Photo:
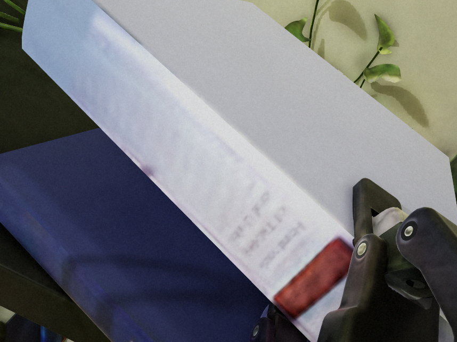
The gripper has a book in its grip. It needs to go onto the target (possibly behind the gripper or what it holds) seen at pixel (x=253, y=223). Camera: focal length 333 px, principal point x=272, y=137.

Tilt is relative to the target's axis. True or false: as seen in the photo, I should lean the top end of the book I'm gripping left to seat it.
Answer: True
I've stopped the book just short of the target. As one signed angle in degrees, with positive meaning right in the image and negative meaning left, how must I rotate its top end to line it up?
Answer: -5°
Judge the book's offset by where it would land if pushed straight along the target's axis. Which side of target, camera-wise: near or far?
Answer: Far.
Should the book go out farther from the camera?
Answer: No
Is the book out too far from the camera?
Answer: Yes
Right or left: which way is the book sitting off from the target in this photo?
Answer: left
